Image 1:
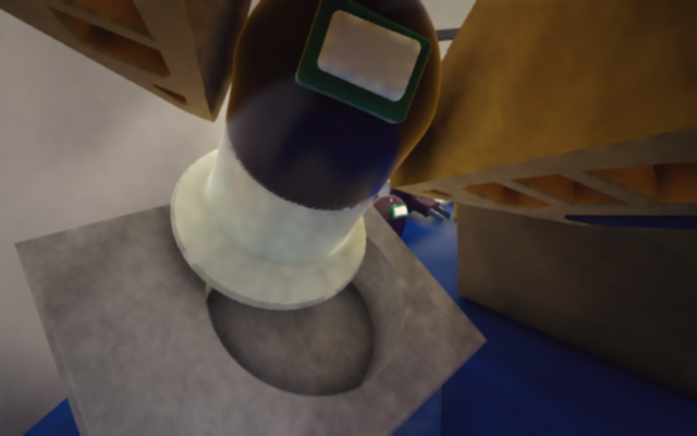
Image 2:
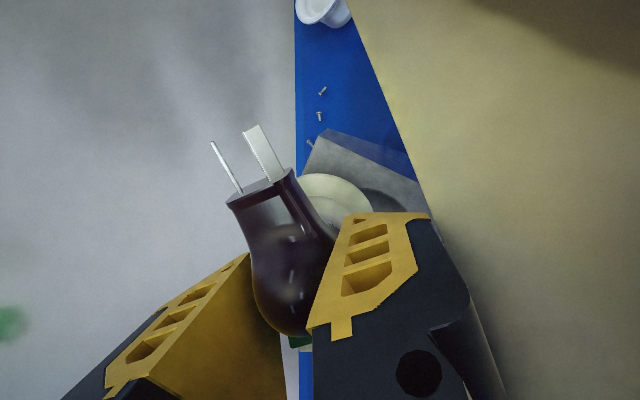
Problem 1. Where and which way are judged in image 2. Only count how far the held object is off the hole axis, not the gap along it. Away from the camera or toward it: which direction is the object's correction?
Away from the camera.

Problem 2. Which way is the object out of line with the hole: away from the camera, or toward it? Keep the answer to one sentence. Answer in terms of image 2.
It is out of line toward the camera.

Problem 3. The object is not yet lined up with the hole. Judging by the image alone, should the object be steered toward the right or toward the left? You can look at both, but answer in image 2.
Toward the right

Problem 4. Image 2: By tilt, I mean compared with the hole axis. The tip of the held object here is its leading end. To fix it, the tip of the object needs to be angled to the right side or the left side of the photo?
It needs to be angled to the right side.

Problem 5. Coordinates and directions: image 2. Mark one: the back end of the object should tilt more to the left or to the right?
left
